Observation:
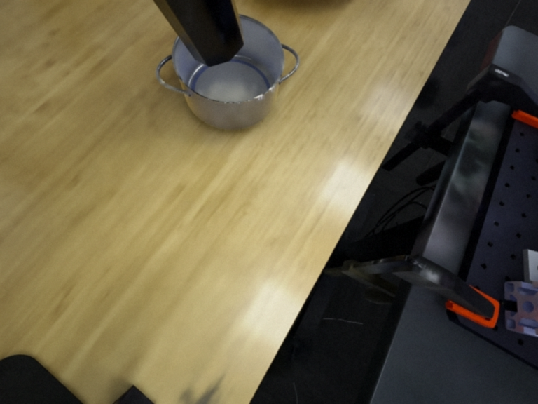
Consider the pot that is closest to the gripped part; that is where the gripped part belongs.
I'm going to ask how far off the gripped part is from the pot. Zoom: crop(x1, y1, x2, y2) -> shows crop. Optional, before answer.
crop(60, 0, 290, 230)
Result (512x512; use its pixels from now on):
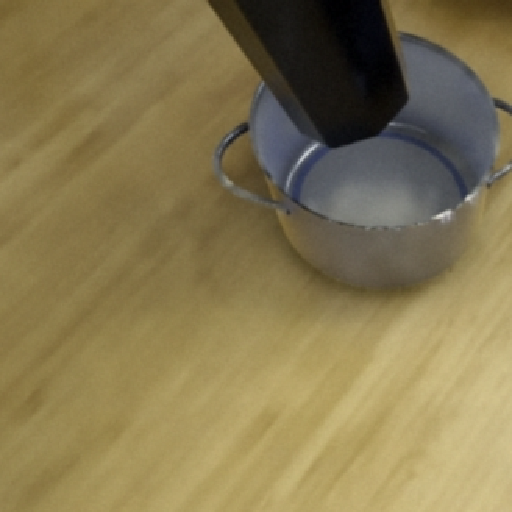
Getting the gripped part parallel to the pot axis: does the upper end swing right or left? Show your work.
Lower end at (353, 100)
30 mm back along its center line: (322, 35)
If it were straight, that would be at (347, 36)
The difference has a component of 24.5 px left
At about 2.55 px/mm, that's 24.5 / 2.55 = 9.6 mm
Its upper end leans asin(9.6 / 30) = 19° that way, so its lower end points right
Final answer: right
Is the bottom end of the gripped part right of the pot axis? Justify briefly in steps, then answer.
Lower end at (353, 100), pot at (377, 123)
Gap along the axis ≈ 12.5 mm
Pushed straight in, it lands at (356, 123)
Its miss has a component of 21.2 px left
Scale that way ≈ 2.16 px/mm
Offset = 21.2 / 2.16 = 9.8 mm
Final answer: no
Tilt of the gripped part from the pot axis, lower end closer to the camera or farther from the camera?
closer
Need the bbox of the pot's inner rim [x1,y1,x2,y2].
[252, 30, 495, 226]
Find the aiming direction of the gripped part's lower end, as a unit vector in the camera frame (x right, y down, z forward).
[0.24, 0.32, 0.92]
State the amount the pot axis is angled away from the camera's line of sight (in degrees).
45 deg
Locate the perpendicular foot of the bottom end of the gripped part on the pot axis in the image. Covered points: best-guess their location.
(375, 100)
